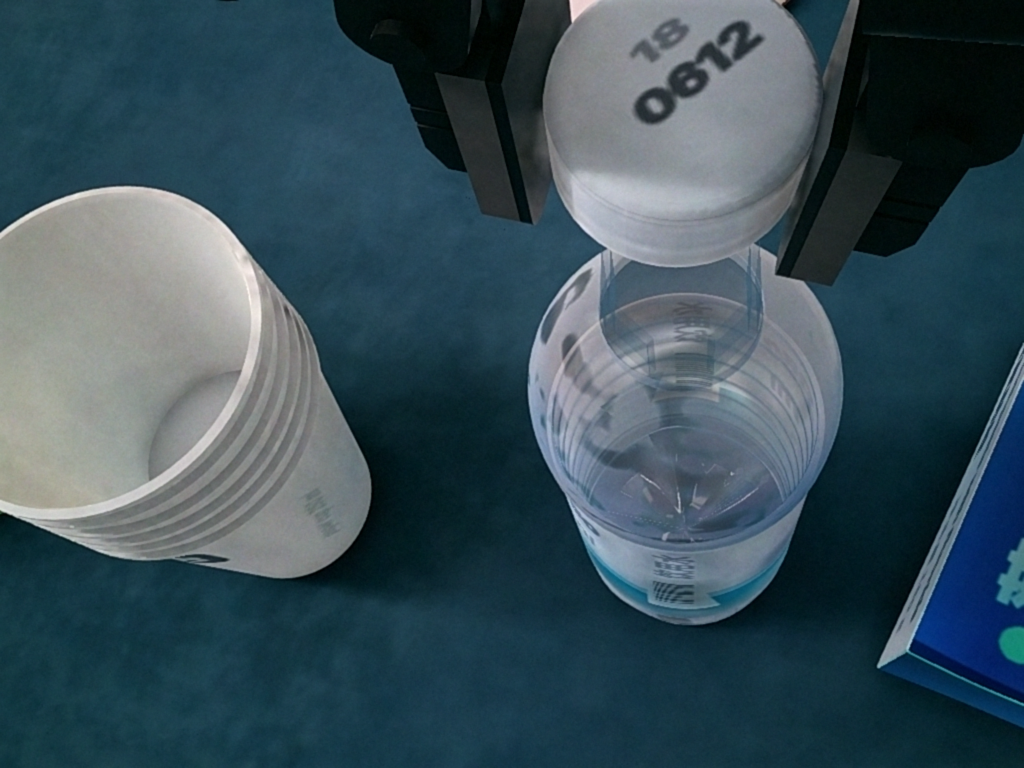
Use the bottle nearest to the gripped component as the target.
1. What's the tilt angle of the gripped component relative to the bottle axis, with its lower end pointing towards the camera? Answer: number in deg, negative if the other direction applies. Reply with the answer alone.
-7
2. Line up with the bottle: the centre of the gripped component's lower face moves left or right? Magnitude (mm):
0 mm
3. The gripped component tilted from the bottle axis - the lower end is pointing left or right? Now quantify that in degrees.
Left, 3°
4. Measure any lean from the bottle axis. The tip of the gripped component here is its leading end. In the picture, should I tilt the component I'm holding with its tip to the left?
No
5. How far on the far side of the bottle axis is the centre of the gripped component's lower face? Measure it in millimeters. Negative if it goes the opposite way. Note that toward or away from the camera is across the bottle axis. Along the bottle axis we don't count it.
0
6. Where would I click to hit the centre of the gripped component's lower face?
[675, 153]
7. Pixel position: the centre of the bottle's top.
[679, 271]
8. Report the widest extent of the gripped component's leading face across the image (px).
251 px
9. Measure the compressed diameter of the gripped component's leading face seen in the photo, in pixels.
226 px
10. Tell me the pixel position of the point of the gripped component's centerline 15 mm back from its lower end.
[682, 92]
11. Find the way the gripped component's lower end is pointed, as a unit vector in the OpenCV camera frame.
[0.10, 0.25, 0.96]
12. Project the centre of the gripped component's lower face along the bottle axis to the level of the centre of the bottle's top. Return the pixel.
[678, 269]
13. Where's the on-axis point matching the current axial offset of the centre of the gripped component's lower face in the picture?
[677, 155]
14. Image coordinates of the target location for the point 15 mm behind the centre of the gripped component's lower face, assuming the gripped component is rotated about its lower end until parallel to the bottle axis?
[674, 77]
